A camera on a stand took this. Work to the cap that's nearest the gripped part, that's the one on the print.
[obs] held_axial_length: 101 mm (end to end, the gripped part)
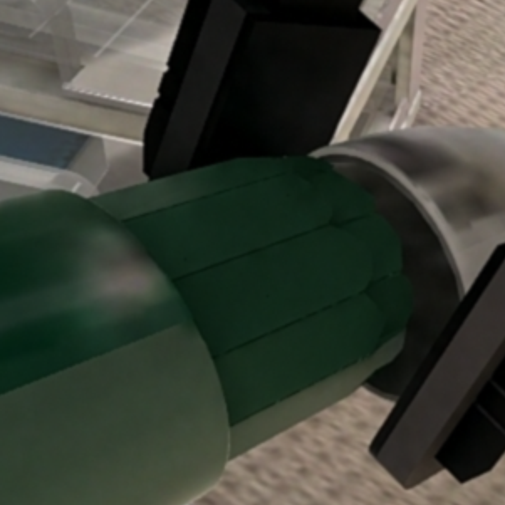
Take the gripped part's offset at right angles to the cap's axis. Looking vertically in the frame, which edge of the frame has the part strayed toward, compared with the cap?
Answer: The top edge

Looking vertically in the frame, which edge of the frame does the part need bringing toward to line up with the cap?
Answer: The bottom edge

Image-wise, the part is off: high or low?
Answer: High
